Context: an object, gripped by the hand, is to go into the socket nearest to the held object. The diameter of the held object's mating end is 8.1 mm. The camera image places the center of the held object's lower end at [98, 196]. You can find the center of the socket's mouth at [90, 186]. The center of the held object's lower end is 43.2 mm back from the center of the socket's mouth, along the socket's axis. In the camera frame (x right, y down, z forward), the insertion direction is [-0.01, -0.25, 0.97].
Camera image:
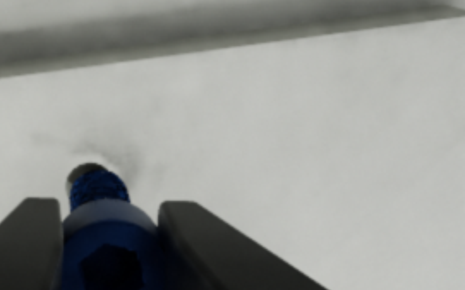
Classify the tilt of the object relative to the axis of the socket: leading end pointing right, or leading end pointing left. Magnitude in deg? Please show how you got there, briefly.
Leading end at [98, 196]
20 mm back along its center line: [107, 248]
If it were straight, that would be at [117, 251]
The difference has a component of 9.0 px left
At about 8.44 px/mm, that's 9.0 / 8.44 = 1.1 mm
Its rear end leans asin(1.1 / 20) = 3° that way, so its leading end points right
=> right, 3°
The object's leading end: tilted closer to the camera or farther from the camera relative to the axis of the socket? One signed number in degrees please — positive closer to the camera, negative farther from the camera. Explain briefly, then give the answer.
If it were straight, the object would be seen about 20° from end-on
It's seen about 18° from end-on
Its rear end leans 20 - 18 = 2° closer to the camera, so its leading end points farther from the camera
=> -2
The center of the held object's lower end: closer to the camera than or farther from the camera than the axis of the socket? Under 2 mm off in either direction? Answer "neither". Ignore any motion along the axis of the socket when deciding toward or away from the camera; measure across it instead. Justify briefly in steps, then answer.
Leading end at [98, 196], socket at [90, 186]
Gap along the axis ≈ 43.2 mm
Pushed straight in, it lands at [71, 120]
Its miss has a component of 68.6 px closer to the camera
Scale that way ≈ 5.15 px/mm
Offset = 68.6 / 5.15 = 13.3 mm
=> closer
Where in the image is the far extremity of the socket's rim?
[97, 207]
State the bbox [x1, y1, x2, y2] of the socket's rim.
[66, 163, 113, 208]
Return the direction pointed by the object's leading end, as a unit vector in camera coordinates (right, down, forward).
[0.05, -0.23, 0.97]
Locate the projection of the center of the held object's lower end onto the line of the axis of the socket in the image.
[122, 281]
